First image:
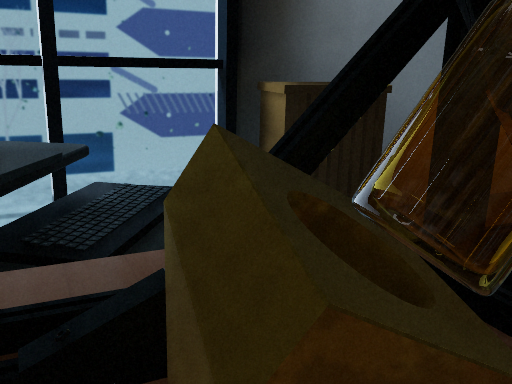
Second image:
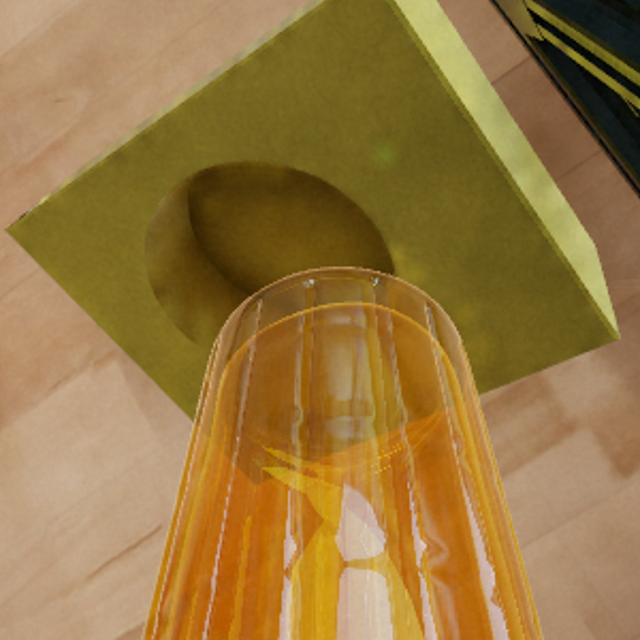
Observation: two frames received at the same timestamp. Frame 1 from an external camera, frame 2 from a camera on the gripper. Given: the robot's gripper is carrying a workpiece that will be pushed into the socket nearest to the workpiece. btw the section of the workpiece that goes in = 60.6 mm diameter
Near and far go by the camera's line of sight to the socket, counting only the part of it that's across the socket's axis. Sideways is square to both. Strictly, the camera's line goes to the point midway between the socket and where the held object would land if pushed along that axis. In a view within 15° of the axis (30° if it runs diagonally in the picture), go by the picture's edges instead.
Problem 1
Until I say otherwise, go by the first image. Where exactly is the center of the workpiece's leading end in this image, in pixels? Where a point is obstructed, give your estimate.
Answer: (413, 250)

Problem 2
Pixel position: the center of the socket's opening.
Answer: (360, 244)

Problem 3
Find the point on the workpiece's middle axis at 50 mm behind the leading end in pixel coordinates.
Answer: (494, 139)

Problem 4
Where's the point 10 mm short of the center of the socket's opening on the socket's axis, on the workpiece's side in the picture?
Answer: (378, 222)

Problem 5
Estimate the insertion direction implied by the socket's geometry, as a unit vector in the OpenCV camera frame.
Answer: [-0.55, 0.79, 0.26]

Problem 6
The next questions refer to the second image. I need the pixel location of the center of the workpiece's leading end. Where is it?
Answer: (338, 366)

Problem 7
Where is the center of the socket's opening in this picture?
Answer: (268, 278)

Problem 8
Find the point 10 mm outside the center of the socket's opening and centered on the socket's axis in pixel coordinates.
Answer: (255, 303)

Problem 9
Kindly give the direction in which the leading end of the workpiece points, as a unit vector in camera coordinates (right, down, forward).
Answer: [-0.06, -0.44, 0.90]

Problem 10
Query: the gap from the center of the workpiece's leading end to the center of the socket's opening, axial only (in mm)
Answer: 6.3 mm

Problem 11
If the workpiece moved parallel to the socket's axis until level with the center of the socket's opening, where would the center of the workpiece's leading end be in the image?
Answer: (343, 348)

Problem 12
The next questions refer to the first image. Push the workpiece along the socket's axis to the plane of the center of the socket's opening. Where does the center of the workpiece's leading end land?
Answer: (403, 262)

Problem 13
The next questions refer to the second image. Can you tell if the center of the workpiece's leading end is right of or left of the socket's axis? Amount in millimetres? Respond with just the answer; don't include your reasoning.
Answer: right, 23.1 mm

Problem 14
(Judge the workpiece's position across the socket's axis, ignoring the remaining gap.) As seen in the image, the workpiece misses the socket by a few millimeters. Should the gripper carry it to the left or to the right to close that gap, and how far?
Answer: To the left, 23.1 mm

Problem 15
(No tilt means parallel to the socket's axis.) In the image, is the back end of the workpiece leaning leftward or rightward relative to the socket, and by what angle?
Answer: Rightward, 10.7°

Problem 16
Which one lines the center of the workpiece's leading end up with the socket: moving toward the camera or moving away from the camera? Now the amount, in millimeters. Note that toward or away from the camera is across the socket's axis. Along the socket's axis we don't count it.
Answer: toward, 12.6 mm

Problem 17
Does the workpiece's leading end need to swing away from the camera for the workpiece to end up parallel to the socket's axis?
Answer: no

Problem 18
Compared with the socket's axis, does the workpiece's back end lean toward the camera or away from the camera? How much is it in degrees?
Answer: toward, 4.4°

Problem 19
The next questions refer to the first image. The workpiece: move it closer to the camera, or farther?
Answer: Closer

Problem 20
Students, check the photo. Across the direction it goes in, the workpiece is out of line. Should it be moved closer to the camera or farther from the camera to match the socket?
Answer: Closer
